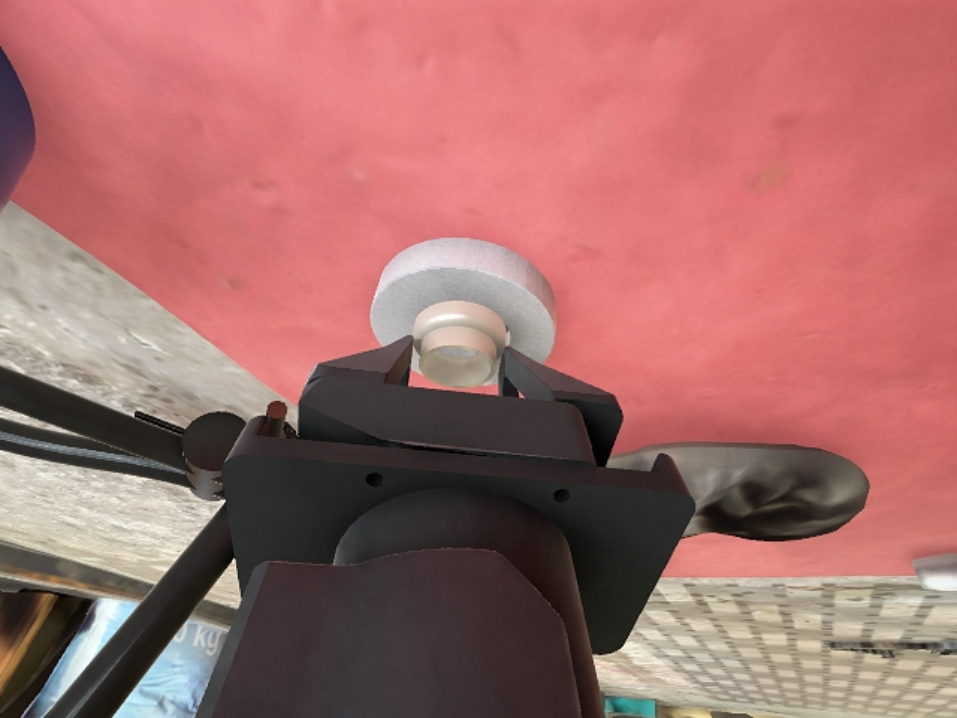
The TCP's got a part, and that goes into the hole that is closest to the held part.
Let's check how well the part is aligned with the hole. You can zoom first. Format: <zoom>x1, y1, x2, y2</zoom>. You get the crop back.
<zoom>300, 200, 530, 430</zoom>
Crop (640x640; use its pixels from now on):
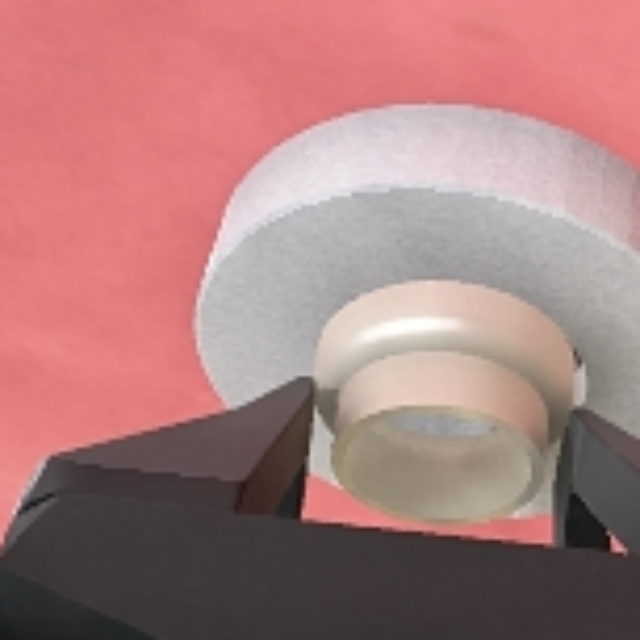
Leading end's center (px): (446, 367)
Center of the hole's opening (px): (450, 377)
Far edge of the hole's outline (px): (437, 454)
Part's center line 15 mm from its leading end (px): (439, 451)
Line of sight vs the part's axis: 52°
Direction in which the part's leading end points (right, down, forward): [0.04, -0.82, 0.58]
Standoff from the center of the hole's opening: 8.7 mm
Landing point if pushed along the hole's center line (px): (453, 323)
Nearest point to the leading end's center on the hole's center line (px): (443, 420)
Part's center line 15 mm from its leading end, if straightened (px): (431, 449)

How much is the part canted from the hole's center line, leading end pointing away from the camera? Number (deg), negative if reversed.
0

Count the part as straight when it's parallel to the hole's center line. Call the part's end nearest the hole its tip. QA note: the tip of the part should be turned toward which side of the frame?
Right

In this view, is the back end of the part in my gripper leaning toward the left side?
No

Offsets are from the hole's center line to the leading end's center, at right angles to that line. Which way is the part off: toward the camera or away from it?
Toward the camera, 13.0 mm.
